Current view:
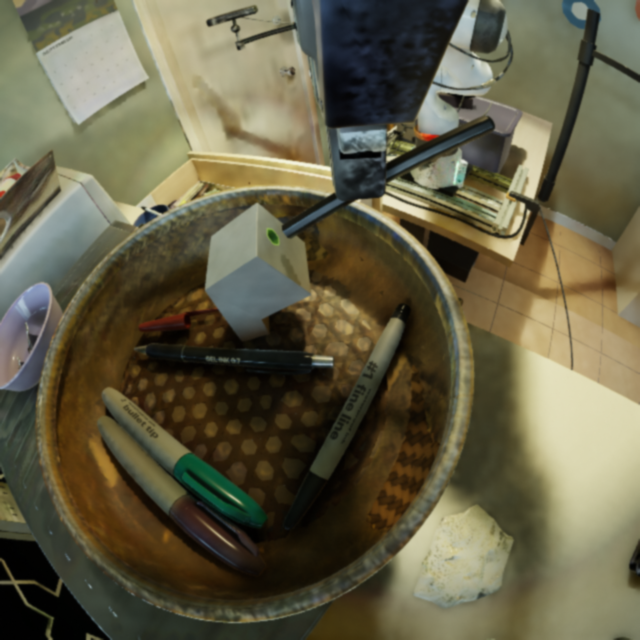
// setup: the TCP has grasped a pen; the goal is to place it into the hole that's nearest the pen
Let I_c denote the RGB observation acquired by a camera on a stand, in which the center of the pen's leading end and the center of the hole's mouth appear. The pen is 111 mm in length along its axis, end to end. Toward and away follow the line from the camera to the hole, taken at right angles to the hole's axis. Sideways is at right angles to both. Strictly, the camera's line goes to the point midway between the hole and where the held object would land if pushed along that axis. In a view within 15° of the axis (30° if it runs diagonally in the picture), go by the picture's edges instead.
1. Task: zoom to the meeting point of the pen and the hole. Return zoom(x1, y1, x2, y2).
zoom(250, 180, 350, 280)
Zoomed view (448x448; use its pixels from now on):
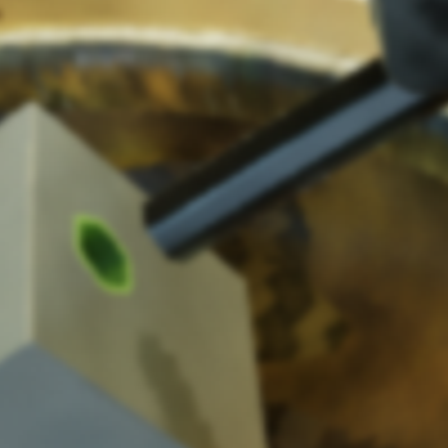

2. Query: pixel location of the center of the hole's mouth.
(103, 254)

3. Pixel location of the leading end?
(164, 232)

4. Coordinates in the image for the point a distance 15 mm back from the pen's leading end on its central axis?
(275, 163)

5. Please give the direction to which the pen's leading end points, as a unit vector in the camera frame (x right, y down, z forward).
[-0.82, 0.38, 0.43]

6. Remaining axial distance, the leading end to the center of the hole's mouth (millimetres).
8 mm

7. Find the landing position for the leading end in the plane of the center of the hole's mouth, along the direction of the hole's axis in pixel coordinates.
(109, 266)

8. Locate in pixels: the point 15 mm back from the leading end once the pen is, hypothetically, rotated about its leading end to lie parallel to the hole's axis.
(276, 166)

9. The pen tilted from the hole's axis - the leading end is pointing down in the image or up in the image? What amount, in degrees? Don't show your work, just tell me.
1° down
